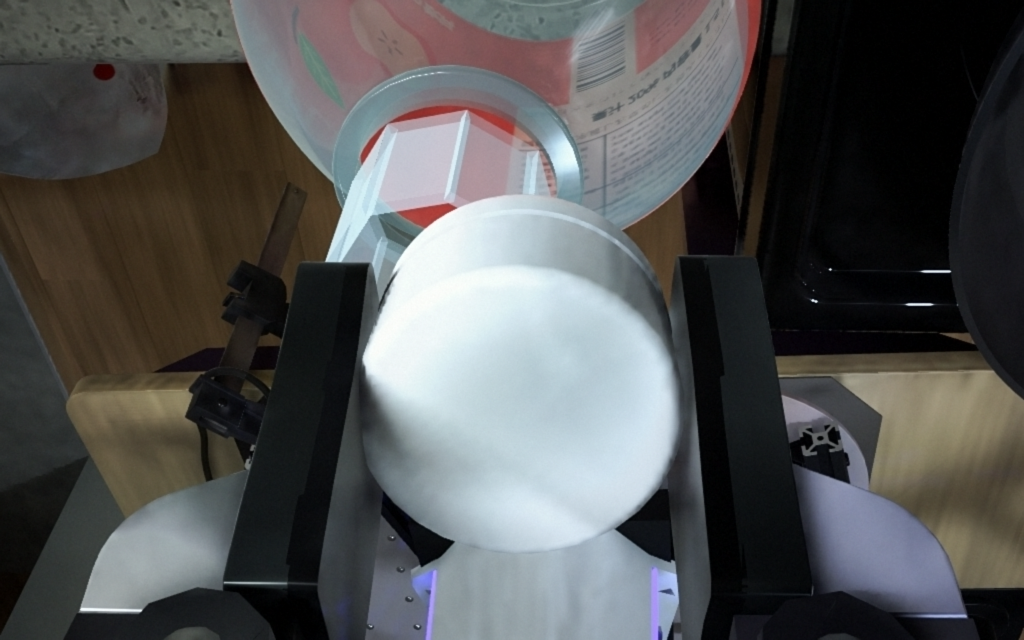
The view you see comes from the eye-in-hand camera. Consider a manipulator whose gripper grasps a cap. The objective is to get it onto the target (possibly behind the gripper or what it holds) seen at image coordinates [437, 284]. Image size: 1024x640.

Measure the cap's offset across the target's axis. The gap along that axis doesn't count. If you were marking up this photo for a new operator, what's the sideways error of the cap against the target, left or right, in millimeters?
Right, 10.2 mm

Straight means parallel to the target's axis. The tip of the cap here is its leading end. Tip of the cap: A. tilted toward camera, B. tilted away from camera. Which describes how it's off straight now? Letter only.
B

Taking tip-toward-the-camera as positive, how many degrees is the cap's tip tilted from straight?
-18 degrees
